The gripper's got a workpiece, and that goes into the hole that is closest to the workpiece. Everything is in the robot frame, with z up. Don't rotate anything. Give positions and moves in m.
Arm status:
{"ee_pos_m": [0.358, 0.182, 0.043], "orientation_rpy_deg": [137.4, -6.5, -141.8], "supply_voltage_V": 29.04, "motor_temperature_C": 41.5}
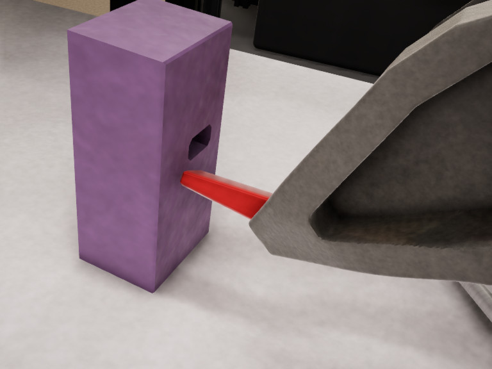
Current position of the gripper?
[0.358, 0.182, 0.043]
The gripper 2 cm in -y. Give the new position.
[0.358, 0.162, 0.043]
